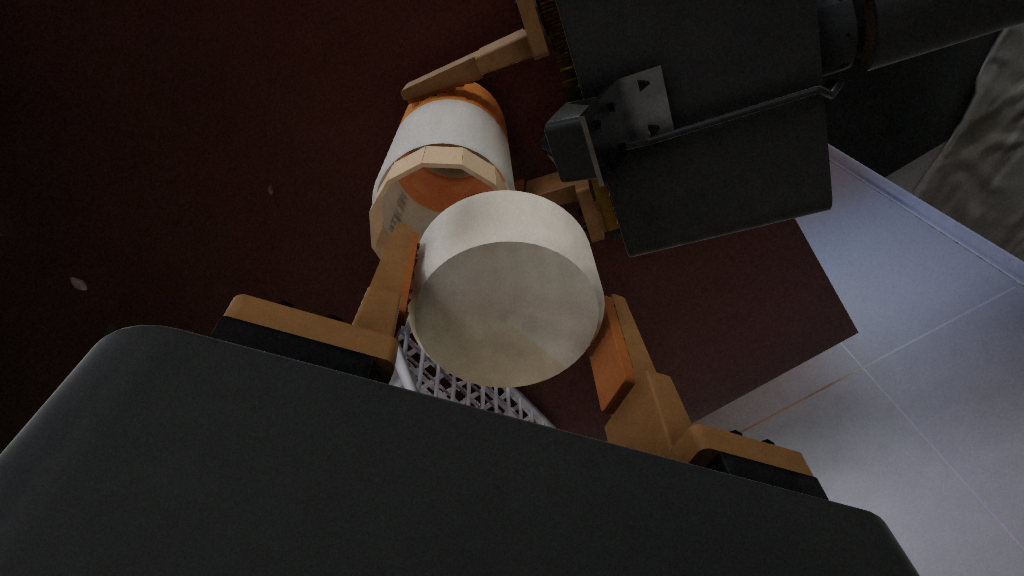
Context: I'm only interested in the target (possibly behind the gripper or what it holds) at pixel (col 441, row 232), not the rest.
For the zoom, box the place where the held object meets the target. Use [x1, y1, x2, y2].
[290, 110, 690, 510]
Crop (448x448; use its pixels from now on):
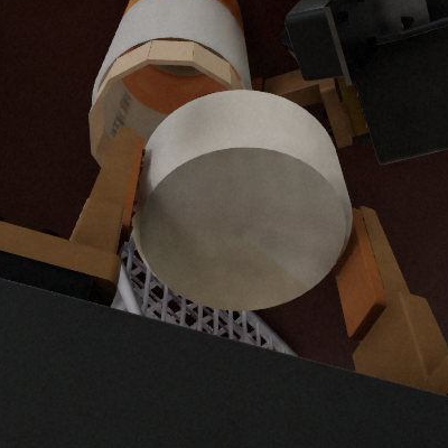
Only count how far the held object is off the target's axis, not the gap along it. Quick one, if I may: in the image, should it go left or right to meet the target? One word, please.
left
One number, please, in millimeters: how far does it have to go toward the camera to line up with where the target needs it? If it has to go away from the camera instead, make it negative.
-1.4 mm
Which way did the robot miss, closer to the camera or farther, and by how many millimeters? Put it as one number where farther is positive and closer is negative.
-1.4 mm
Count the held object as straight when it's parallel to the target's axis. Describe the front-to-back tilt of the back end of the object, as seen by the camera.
Leaning away from the camera
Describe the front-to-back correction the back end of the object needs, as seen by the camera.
Leaning toward the camera
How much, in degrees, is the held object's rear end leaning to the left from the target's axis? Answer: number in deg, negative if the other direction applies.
0
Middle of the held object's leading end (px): (239, 180)
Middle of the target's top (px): (170, 136)
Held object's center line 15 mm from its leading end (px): (241, 215)
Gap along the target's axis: 28.3 mm
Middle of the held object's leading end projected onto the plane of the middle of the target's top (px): (236, 134)
